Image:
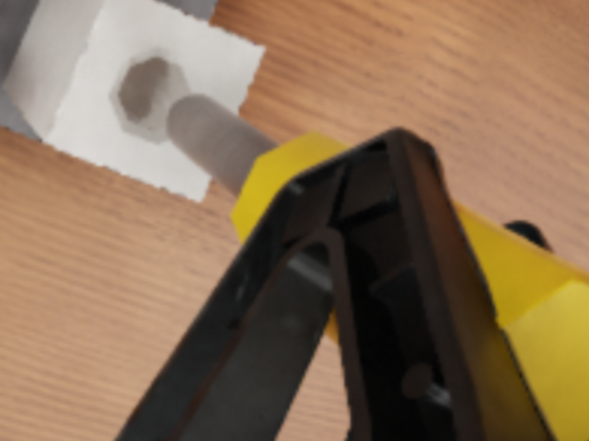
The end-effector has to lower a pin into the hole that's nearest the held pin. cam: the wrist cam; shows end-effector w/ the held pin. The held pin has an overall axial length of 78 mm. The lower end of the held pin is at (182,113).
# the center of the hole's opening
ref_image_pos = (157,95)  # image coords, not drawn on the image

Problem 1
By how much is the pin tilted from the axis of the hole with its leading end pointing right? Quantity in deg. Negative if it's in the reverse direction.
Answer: -4
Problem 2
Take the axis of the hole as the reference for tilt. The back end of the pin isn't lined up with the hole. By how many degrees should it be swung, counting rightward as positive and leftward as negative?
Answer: -4°
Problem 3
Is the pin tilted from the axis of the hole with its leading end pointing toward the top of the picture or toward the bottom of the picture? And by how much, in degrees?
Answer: up, 5 degrees
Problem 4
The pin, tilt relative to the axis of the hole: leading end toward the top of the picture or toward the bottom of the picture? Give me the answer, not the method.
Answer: up
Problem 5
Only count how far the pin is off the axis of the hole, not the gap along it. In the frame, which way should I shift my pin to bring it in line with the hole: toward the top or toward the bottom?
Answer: top
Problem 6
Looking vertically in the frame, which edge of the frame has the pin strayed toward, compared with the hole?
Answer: The bottom edge
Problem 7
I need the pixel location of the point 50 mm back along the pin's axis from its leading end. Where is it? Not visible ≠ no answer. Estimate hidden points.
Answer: (373,255)
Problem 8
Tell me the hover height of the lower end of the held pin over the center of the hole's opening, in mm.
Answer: 6.1 mm
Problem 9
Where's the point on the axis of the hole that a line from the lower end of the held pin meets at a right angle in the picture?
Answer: (170,104)
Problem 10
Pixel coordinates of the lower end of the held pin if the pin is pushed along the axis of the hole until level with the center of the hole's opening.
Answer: (168,104)
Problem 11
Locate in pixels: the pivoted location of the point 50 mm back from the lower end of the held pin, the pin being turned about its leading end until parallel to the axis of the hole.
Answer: (343,217)
